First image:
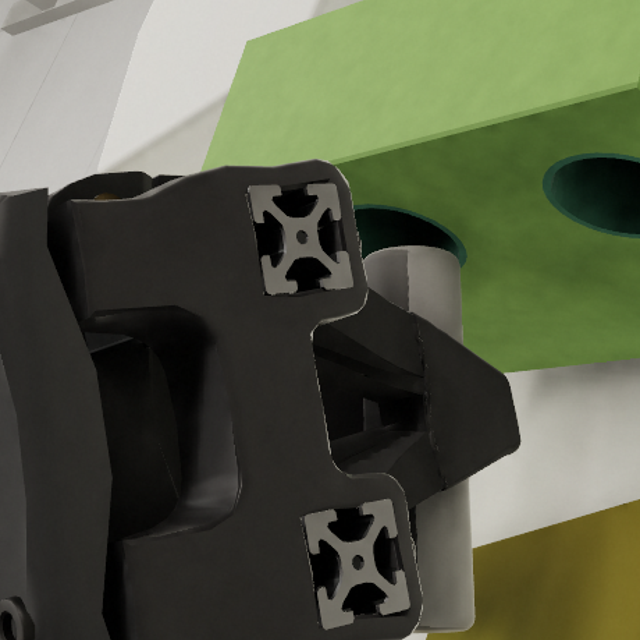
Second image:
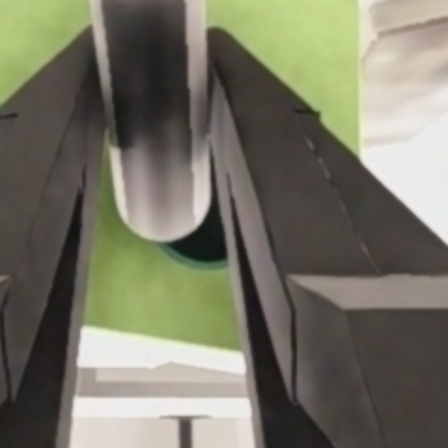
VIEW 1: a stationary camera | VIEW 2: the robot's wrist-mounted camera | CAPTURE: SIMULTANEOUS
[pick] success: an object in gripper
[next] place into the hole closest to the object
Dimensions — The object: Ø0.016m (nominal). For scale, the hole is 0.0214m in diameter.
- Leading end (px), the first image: (409, 256)
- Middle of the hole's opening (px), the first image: (397, 241)
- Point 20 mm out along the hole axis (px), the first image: (367, 348)
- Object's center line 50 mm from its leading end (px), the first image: (420, 572)
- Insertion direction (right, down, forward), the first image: [0.25, -0.86, 0.44]
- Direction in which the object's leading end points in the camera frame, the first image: [-0.02, -0.96, 0.28]
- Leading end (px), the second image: (163, 199)
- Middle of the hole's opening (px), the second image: (206, 195)
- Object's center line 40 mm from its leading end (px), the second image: (151, 43)
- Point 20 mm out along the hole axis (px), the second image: (209, 165)
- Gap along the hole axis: 5.6 mm
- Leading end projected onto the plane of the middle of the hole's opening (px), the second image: (164, 207)
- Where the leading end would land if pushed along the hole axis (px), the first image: (418, 226)
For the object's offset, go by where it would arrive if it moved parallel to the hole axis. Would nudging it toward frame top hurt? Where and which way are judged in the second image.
No
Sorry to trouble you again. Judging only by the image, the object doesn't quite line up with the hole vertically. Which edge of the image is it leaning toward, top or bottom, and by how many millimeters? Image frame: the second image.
Bottom, 1.9 mm
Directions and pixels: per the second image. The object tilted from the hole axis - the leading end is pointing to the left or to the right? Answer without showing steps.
Right
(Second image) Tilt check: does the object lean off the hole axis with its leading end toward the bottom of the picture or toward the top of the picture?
Down
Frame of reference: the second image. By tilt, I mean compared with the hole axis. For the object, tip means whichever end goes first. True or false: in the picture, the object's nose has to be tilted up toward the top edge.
True
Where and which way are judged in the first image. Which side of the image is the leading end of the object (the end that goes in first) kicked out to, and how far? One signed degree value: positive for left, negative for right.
16.8°
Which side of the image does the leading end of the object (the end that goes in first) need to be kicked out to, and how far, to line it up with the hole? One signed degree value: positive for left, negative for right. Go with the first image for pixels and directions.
-16.8°
